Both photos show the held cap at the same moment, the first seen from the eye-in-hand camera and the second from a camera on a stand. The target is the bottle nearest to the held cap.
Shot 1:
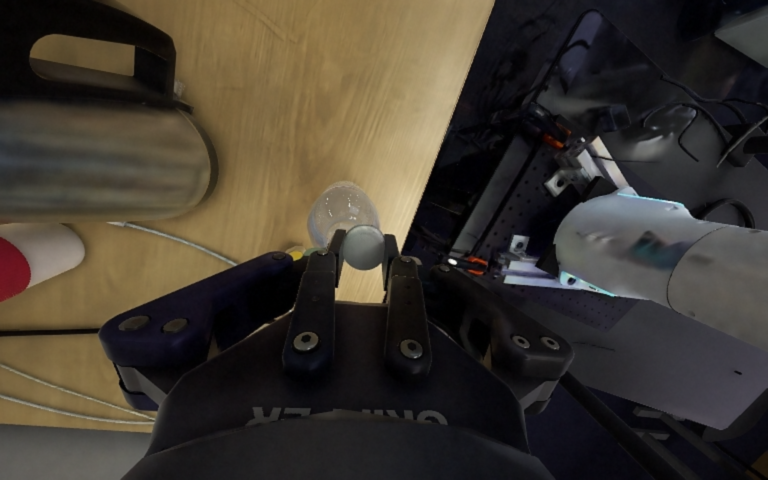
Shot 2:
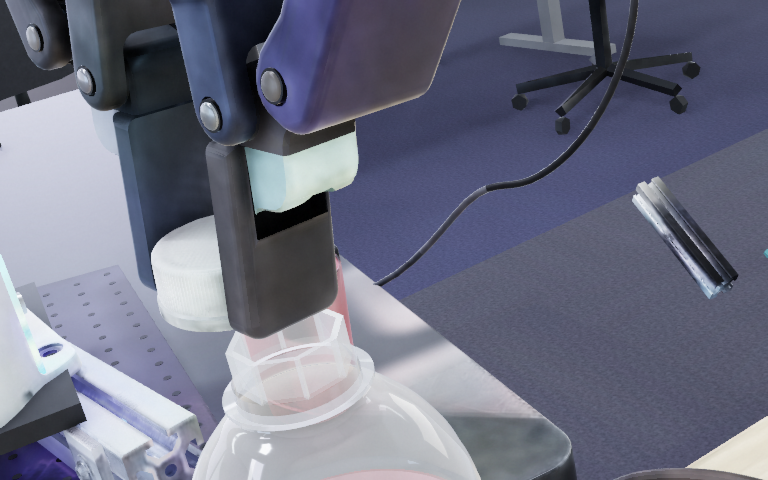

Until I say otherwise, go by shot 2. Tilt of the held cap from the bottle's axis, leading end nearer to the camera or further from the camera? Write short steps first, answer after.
If it were straight, the held cap would be seen about 67° from end-on
It's seen about 63° from end-on
Its tail end leans 67 - 63 = 4° nearer to the camera, so its leading end points further from the camera
So: further
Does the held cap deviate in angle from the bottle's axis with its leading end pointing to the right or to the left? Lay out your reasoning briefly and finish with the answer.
Leading end at [232, 294]
10 mm back along its center line: [222, 250]
If it were straight, that would be at [219, 249]
The difference has a component of 3.4 px to the right
At about 5.18 px/mm, that's 3.4 / 5.18 = 0.7 mm
Its tail end leans asin(0.7 / 10) = 4° that way, so its leading end points to the left
So: left
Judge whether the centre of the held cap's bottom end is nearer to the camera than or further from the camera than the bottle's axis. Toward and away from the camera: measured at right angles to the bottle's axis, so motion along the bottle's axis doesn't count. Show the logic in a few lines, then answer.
Shot 2: leading end at [232, 294], bottle at [284, 334]
Shot 1: leading end at [364, 244], bottle at [344, 242]
Let g be the gap along the axis, d the offset away from shot 2's camera, and s the offset to the right in shot 2
s ≈ -7.7 mm
In shot 2 it looks 10.3 mm out along the axis: 0.9 g + 0.44 d + 0.01 s = 10.3
In shot 1 it looks 13.3 mm across the axis (right is positive): 0.83 d - 0.56 s = 13.3
Solving: g = 6.2 mm, d = 10.8 mm
So: further
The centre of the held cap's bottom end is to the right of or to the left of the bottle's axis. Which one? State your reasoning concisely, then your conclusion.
Leading end at [232, 294], bottle at [284, 334]
Gap along the axis ≈ 6.3 mm
Pushed straight on, it lands at [240, 322]
Its miss has a component of 39.4 px to the left
Scale that way ≈ 5.12 px/mm
Offset = 39.4 / 5.12 = 7.7 mm
So: left
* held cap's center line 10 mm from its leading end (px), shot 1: [364, 249]
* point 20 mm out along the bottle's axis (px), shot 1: [344, 251]
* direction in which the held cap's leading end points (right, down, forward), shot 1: [-0.07, -0.31, 0.95]
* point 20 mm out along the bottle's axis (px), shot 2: [259, 240]
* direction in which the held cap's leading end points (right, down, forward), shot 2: [0.13, 0.89, 0.43]
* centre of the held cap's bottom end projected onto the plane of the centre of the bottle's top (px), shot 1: [363, 241]
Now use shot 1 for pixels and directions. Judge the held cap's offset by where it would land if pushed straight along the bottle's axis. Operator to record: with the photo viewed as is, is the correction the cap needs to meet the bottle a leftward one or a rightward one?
Leftward
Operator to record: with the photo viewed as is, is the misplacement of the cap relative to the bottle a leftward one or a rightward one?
Rightward
